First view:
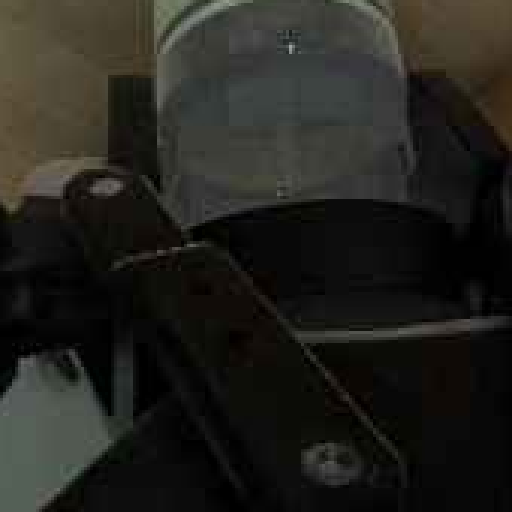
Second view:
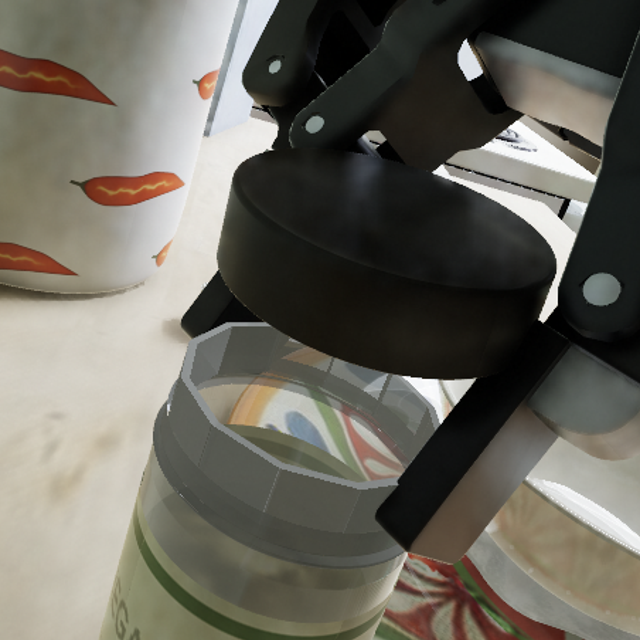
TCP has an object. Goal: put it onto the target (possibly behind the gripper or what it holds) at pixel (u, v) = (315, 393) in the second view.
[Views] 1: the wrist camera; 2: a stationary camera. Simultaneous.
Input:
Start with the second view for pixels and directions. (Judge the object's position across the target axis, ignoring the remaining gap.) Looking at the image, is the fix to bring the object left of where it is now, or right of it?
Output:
The fix is to bring it left.
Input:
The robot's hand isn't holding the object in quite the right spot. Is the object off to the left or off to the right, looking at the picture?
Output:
It's off to the right.
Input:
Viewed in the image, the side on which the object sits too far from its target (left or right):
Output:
Right
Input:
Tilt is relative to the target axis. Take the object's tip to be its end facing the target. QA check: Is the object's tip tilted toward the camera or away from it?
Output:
The tip is tilted 4° away from the camera.
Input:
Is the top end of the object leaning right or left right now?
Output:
Left
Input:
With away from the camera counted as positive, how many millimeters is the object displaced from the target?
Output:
5.6 mm
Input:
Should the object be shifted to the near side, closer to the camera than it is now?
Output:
Yes
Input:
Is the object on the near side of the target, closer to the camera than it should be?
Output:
No
